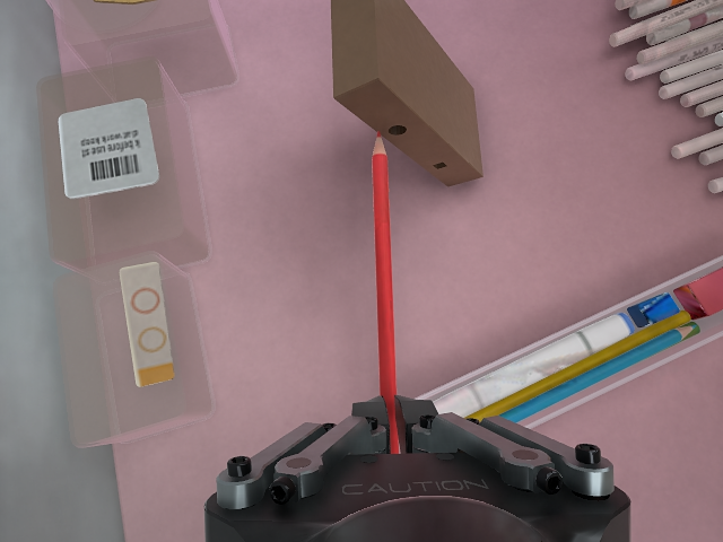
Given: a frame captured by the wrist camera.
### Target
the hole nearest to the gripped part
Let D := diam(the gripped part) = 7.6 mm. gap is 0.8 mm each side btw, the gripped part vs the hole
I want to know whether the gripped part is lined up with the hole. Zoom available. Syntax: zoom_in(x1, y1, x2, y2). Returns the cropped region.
zoom_in(320, 90, 440, 210)
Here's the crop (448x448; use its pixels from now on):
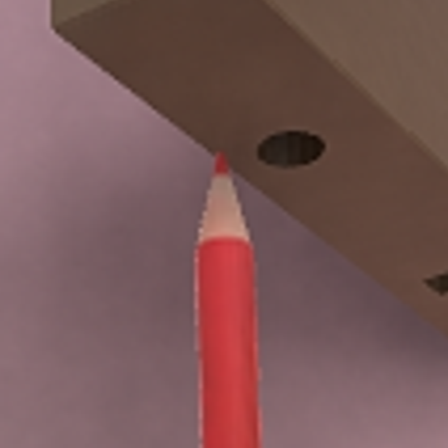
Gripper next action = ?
Tilt the gripped part's rear end 4° towards the camera, pivoting on its leading end. Shift the gripped part 9.2 mm right and 3.7 mm away from the camera. Then guide it straight in.
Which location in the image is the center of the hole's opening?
(290, 149)
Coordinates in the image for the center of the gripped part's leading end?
(220, 153)
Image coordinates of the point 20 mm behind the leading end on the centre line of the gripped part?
(225, 298)
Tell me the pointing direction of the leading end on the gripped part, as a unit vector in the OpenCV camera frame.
[-0.03, -0.98, 0.19]
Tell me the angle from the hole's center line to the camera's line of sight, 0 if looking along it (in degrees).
60
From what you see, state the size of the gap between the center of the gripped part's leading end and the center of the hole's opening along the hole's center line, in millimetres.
1.9
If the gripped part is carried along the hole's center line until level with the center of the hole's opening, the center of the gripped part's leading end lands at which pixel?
(219, 140)
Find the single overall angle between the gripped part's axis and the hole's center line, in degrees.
4
